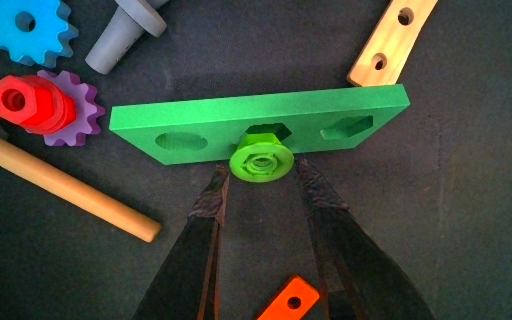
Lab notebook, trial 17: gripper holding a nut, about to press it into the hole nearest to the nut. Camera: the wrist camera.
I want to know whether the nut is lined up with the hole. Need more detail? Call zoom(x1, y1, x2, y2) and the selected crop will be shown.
zoom(200, 80, 310, 190)
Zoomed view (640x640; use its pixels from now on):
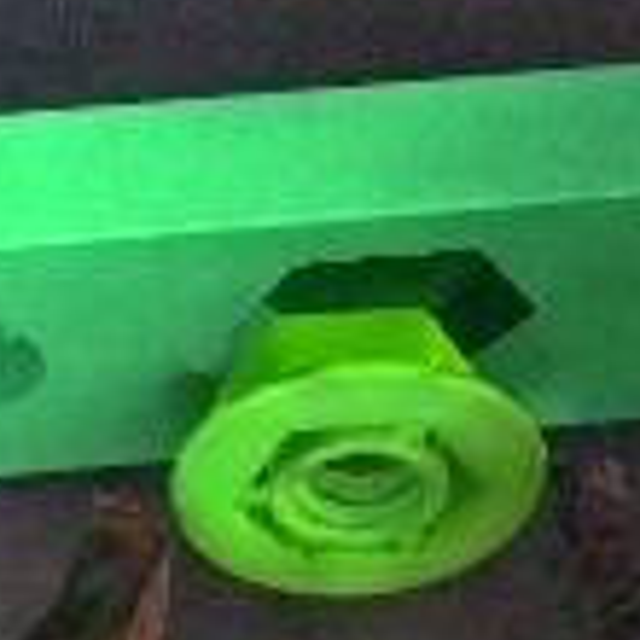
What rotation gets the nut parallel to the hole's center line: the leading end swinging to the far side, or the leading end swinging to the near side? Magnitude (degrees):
near side, 20°
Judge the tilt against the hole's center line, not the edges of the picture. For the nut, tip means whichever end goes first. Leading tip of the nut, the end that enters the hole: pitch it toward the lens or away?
Toward the lens
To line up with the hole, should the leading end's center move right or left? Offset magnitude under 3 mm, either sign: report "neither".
right
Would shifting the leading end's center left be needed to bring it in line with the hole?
no
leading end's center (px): [348, 398]
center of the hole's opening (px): [381, 325]
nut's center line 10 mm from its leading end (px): [357, 478]
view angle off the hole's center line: 65°
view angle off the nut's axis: 49°
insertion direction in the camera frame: [-0.09, -0.95, 0.31]
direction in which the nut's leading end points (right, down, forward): [-0.07, -0.78, 0.62]
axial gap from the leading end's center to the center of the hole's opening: 7.6 mm
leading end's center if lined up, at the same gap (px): [389, 394]
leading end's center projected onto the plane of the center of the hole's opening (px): [341, 328]
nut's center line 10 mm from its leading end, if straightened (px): [359, 494]
